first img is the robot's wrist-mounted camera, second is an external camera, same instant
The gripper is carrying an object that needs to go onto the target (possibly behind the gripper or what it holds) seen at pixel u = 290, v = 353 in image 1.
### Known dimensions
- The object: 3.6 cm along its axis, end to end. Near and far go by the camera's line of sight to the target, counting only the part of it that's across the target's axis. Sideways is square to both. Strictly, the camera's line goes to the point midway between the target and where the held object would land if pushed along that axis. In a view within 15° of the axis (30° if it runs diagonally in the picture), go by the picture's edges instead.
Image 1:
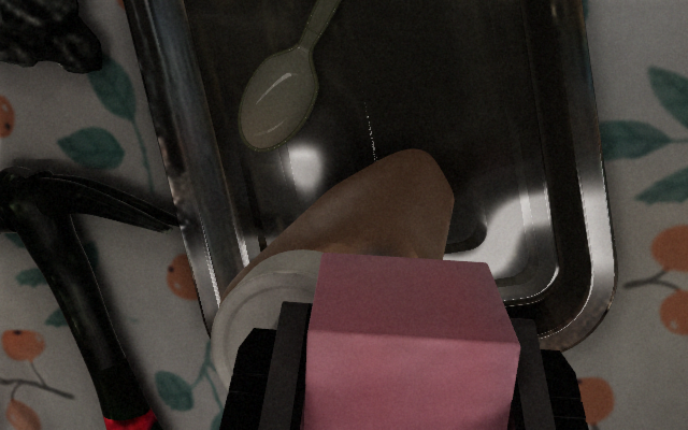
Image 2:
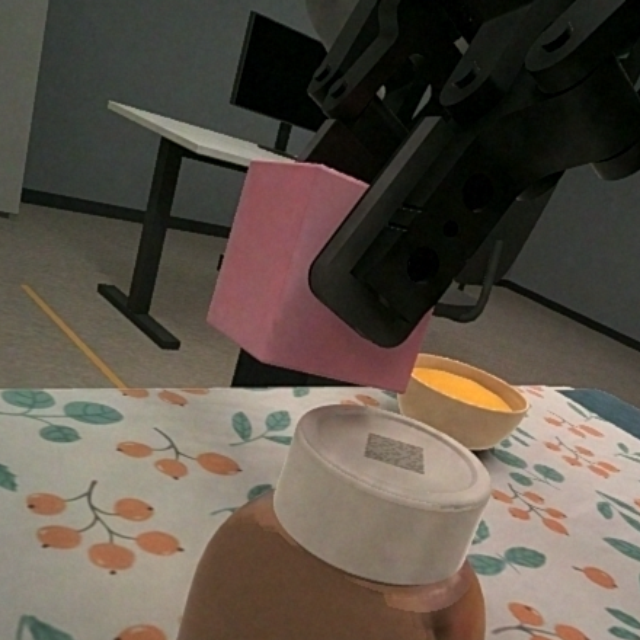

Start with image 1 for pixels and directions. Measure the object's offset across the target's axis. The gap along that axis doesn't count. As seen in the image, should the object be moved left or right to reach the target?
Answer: Left

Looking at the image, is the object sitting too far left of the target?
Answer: No

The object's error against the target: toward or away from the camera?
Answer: Toward

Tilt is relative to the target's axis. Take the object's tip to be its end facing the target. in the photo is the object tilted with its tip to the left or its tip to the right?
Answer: left

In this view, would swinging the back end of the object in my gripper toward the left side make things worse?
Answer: No
